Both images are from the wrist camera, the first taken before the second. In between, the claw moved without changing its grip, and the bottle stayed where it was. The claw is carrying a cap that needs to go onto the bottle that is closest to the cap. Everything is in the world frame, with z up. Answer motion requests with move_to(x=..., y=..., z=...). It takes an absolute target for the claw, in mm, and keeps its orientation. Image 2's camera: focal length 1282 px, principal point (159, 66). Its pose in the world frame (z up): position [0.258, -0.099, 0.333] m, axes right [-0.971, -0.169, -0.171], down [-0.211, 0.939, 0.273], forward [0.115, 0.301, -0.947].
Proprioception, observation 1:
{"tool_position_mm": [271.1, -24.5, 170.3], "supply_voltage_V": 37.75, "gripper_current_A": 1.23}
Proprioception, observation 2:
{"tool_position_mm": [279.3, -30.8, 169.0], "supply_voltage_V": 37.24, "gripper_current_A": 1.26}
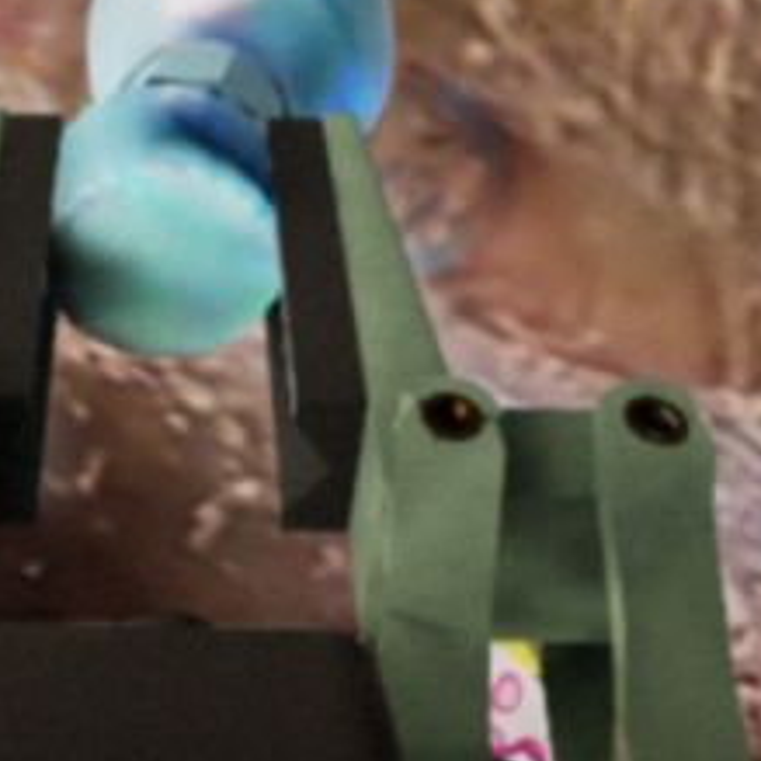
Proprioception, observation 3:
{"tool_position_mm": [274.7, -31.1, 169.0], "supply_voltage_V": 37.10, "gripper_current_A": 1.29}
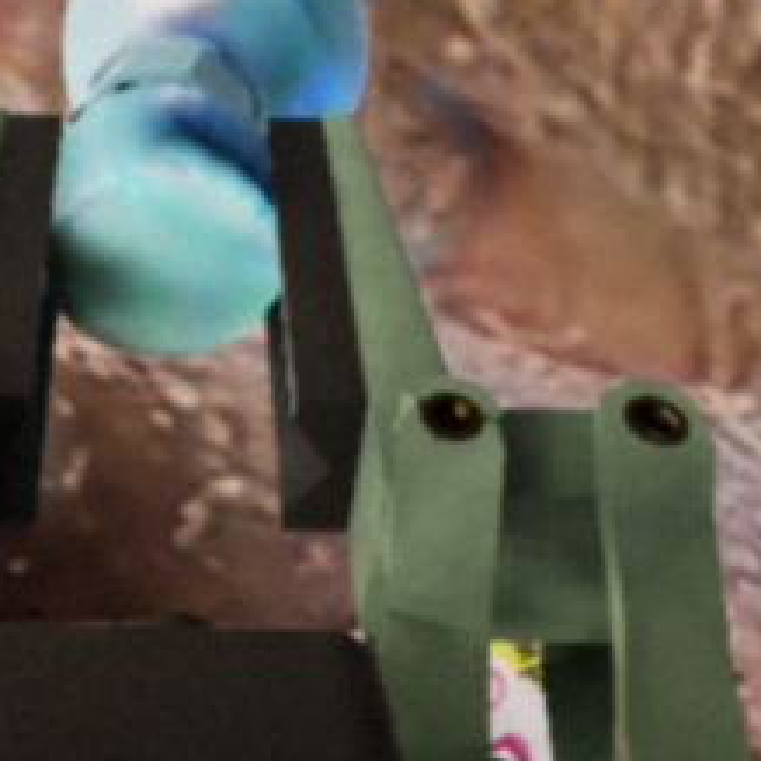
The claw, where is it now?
[274.7, -31.1, 169.0]
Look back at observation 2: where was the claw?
[279.3, -30.8, 169.0]
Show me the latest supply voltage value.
37.10 V
